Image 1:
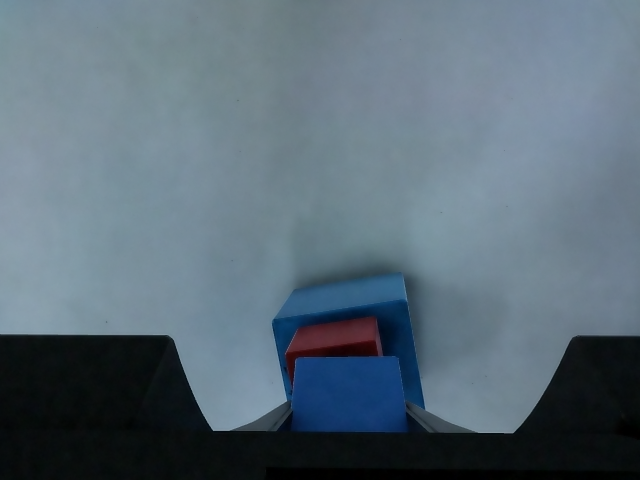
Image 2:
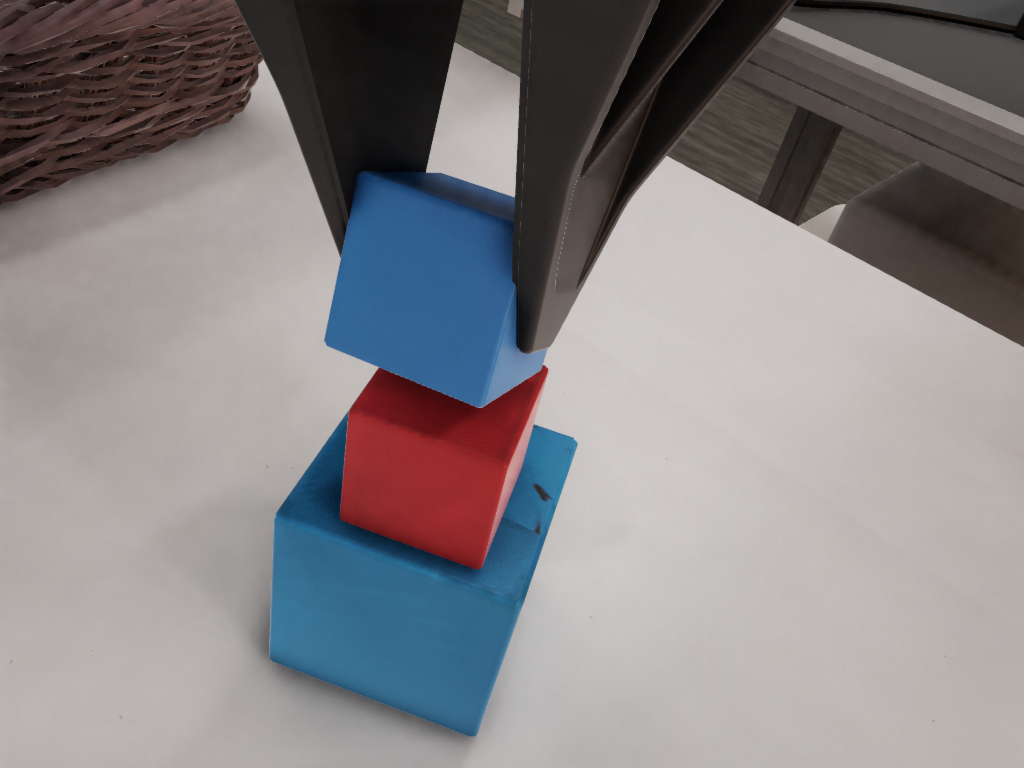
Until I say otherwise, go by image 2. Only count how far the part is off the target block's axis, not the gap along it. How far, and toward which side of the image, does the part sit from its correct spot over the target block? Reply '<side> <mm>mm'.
left 3.8mm

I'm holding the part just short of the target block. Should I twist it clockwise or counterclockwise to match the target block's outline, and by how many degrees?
Counterclockwise, 10 degrees.

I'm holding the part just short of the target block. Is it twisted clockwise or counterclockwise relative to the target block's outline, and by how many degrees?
Clockwise, 10 degrees.

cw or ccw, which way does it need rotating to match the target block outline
ccw

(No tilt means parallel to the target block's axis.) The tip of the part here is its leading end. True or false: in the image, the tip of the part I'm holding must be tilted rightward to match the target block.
True

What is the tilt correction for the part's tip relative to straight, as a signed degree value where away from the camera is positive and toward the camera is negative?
+20°

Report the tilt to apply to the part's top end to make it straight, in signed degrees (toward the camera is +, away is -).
+20°

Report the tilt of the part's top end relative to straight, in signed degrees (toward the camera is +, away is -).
-20°

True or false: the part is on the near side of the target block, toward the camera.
True

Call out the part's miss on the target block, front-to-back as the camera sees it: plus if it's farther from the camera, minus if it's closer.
-0.9 mm

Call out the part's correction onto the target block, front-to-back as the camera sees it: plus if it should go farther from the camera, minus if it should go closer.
+0.9 mm
